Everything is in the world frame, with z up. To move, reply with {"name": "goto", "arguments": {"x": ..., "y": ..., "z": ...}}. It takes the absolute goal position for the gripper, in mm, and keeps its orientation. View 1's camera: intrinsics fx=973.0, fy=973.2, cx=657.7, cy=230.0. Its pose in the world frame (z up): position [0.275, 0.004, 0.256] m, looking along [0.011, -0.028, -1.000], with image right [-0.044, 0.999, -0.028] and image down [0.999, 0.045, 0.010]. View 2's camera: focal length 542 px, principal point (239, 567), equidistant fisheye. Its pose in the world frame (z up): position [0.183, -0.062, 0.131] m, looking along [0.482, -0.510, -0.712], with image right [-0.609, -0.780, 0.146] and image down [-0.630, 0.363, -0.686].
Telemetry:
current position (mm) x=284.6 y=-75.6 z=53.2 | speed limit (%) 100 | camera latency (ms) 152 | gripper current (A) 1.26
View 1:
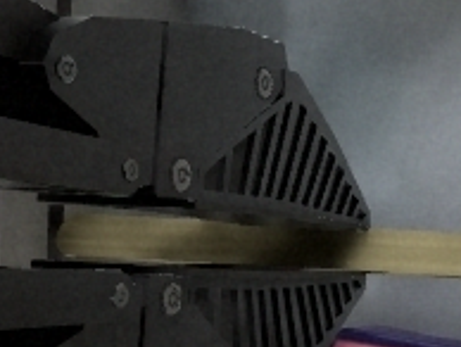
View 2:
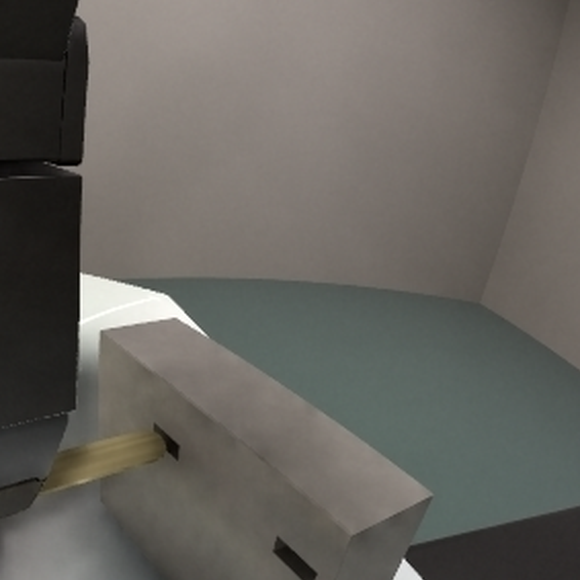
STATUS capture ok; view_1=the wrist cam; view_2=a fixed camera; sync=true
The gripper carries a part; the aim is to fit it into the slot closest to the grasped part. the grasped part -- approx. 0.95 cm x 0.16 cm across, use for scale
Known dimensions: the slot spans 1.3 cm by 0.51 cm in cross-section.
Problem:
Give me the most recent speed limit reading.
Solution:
100%
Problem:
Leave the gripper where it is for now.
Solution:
{"name": "goto", "arguments": {"x": 284.6, "y": -75.6, "z": 53.2}}
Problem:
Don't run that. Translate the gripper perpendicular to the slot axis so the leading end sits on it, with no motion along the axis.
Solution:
{"name": "goto", "arguments": {"x": 284.7, "y": -75.6, "z": 53.1}}
